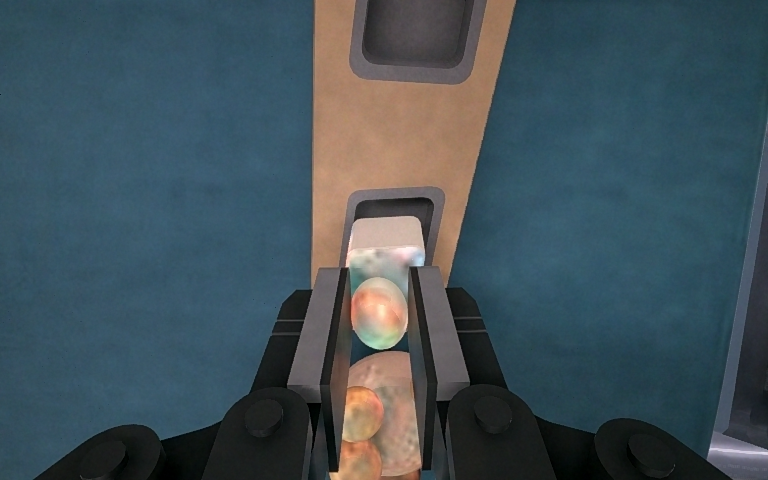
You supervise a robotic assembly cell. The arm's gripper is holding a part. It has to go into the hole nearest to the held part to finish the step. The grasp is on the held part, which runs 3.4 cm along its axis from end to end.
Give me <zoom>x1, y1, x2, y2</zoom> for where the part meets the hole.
<zoom>270, 180, 480, 390</zoom>
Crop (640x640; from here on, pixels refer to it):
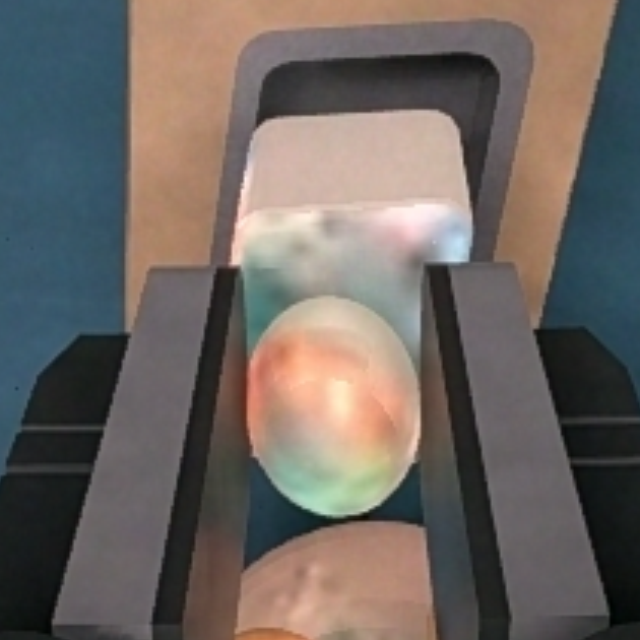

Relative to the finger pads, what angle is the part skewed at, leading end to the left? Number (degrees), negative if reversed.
-1

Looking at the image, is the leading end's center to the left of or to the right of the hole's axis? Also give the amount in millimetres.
Left, 2.2 mm

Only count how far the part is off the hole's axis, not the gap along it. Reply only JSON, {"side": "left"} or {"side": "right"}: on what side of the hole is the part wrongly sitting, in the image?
{"side": "left"}

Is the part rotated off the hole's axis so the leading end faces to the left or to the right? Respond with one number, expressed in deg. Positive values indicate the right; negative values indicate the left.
0

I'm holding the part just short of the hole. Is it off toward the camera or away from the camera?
It's off away from the camera.

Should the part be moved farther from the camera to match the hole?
No

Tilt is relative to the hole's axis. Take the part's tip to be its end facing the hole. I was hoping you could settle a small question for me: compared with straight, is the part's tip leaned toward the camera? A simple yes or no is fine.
No

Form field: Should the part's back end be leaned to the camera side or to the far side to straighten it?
The back end should be leaned 4° to the far side.

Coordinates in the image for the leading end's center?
x=337, y=226

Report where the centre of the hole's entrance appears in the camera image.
x=359, y=184

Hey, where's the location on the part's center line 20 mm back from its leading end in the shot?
x=333, y=345

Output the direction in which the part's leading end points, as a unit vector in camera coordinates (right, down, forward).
[0.01, -0.48, 0.88]

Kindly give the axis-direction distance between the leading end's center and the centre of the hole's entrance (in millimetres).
3.5 mm

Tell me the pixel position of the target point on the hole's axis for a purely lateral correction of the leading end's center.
x=359, y=204

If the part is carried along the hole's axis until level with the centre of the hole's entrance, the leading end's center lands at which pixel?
x=337, y=207
